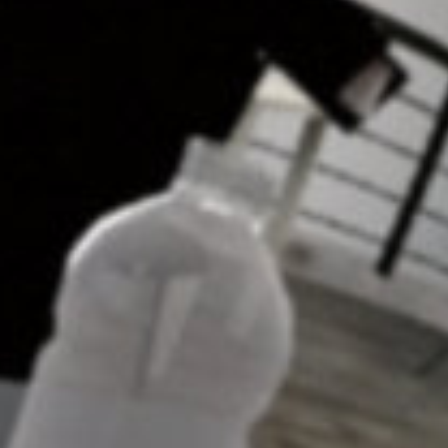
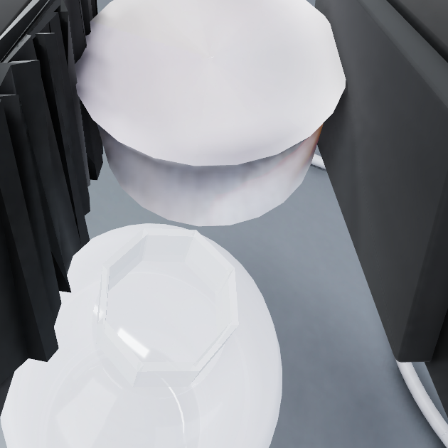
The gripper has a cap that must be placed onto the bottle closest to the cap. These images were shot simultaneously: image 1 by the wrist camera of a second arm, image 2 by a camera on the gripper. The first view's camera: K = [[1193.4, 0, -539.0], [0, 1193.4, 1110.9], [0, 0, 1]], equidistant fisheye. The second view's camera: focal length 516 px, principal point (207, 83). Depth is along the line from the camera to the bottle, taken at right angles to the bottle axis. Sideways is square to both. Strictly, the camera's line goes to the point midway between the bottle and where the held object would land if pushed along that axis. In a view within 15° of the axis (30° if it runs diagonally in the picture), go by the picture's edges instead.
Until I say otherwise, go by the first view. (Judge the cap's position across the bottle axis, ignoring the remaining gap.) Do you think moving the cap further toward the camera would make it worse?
Yes

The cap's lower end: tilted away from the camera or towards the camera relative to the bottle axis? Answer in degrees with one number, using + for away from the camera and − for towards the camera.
-9

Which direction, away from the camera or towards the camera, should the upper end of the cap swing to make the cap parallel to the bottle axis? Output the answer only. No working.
towards

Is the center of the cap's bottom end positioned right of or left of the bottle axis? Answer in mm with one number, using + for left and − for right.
-13

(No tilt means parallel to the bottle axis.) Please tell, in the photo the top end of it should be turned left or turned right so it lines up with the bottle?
left

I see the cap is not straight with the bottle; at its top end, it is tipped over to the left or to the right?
It is tipped to the right.
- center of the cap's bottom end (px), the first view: (313, 86)
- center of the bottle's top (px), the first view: (235, 157)
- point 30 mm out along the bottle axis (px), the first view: (265, 66)
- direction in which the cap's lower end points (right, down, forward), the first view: [-0.15, 0.52, 0.84]
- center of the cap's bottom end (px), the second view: (209, 130)
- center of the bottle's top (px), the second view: (169, 293)
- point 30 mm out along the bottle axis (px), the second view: (194, 220)
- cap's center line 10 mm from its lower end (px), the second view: (209, 86)
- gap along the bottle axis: 31 mm
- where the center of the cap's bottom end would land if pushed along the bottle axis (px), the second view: (182, 219)
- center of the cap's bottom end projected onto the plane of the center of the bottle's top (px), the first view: (279, 181)

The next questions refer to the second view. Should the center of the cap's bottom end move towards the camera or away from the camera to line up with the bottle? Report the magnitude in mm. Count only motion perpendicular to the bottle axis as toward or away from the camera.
14 mm towards
